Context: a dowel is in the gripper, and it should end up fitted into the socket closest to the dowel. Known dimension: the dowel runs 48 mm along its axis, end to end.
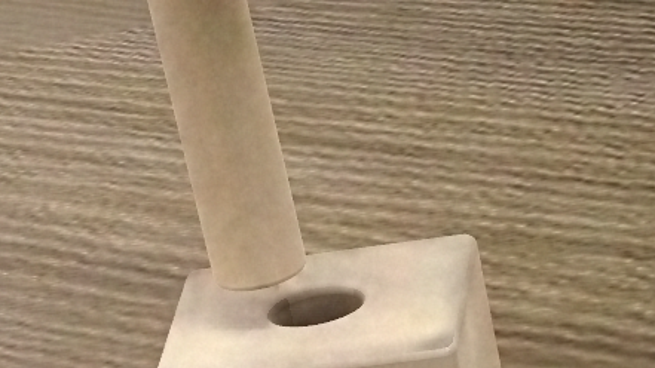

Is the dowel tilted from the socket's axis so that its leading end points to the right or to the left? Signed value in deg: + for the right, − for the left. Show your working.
Leading end at (261, 273)
20 mm back along its center line: (217, 86)
If it were straight, that would be at (220, 85)
The difference has a component of 2.7 px to the left
At about 10.33 px/mm, that's 2.7 / 10.33 = 0.3 mm
Its top leans asin(0.3 / 20) = 1° that way, so its leading end points to the right
Answer: 1
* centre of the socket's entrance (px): (315, 304)
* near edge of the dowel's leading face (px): (264, 290)
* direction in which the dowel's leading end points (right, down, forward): [0.23, 0.90, 0.38]
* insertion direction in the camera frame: [0.22, 0.90, 0.38]
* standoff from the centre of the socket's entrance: 4.6 mm
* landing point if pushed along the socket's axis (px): (270, 315)
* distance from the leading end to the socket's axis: 4.6 mm
